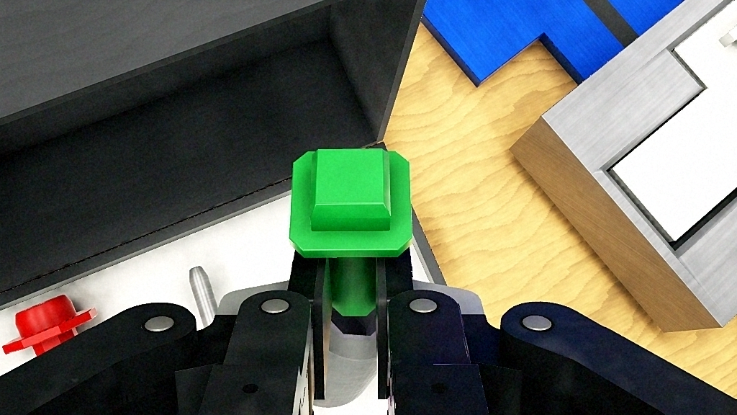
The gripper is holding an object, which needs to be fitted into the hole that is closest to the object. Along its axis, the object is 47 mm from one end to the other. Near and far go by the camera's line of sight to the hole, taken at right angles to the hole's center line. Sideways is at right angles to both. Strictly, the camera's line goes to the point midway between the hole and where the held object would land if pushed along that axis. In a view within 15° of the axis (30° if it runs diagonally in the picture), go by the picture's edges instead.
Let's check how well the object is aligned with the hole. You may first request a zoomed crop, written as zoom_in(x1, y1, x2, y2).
zoom_in(250, 135, 530, 415)
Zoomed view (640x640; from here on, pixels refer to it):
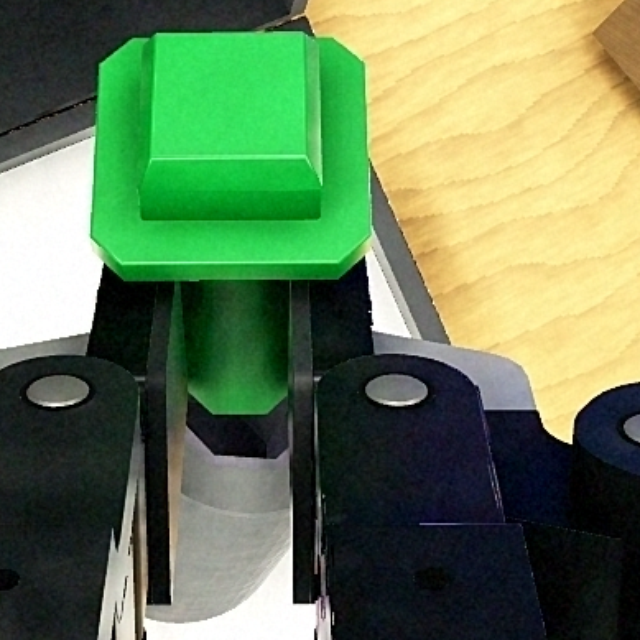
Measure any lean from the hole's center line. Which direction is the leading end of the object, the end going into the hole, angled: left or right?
right
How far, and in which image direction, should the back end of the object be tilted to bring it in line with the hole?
13° to the right
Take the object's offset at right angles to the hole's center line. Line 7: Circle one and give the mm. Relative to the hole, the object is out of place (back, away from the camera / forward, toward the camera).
Forward, toward the camera, 3.3 mm
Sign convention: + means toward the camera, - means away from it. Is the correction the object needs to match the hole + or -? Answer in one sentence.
The correction is -.
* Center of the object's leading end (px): (240, 357)
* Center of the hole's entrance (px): (245, 386)
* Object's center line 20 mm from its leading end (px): (236, 258)
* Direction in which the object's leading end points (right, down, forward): [0.01, 0.55, 0.84]
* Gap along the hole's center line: 13.3 mm
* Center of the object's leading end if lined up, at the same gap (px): (270, 340)
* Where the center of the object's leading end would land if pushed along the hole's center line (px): (217, 402)
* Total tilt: 13°
